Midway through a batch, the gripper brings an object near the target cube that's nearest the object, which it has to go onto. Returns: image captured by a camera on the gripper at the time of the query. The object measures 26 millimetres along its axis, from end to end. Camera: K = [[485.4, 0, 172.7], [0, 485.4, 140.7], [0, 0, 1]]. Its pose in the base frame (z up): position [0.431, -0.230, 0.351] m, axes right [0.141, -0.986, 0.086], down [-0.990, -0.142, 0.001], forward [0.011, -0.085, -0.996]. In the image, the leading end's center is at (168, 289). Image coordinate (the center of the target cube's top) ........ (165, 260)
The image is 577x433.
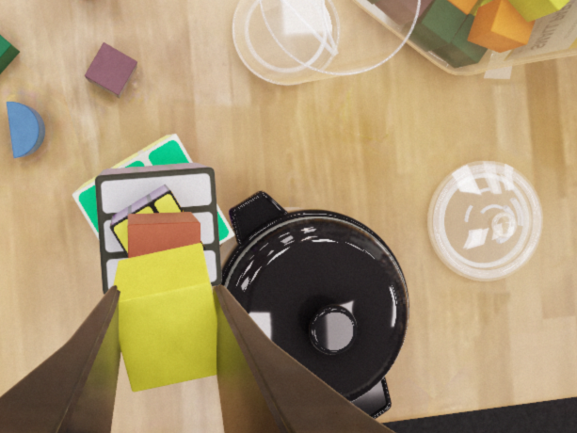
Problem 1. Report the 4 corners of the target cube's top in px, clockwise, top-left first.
(126, 224), (200, 221), (202, 295), (128, 299)

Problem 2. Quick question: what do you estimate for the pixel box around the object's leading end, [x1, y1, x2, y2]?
[117, 241, 218, 335]

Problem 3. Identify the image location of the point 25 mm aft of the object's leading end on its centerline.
(170, 338)

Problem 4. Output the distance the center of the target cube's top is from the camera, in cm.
17.4 cm

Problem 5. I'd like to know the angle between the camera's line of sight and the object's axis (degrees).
27.9°

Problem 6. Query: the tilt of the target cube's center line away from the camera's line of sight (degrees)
14.4°

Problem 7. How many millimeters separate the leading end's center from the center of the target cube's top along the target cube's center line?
Can't tell exactly from nearly end-on: probably 18 to 36 mm. A look from the side would help.

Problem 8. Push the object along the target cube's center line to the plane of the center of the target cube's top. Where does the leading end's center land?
(163, 270)

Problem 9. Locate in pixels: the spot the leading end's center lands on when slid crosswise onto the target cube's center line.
(170, 278)

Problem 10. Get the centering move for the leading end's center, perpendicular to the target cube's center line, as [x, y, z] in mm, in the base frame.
[3.5, 0.1, 0.0]

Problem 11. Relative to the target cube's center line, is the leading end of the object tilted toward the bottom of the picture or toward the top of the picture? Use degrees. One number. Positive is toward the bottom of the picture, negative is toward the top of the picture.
-10.8

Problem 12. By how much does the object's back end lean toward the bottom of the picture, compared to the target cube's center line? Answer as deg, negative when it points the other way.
10.8

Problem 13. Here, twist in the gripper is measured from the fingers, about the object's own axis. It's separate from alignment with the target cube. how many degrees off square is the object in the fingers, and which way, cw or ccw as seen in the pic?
13.1° ccw

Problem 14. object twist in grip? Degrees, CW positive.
-13.1°

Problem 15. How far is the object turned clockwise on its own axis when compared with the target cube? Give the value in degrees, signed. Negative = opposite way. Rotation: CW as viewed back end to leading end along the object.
-11.5

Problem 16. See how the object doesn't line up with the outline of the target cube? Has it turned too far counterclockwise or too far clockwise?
counterclockwise

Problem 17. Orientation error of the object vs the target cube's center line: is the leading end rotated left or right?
right

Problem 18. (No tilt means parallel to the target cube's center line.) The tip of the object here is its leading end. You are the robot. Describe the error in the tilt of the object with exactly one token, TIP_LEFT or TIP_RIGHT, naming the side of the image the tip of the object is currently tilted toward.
TIP_RIGHT

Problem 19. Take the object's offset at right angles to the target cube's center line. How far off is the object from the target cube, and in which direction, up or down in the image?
3.4 mm down

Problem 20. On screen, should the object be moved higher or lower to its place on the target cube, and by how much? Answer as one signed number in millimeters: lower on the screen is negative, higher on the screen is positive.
+3.4 mm

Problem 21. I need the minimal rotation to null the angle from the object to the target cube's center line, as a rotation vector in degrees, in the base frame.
[2, 11, 0]

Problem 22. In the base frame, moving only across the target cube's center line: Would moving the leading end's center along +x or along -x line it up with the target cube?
+x

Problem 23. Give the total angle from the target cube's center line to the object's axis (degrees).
11.4°
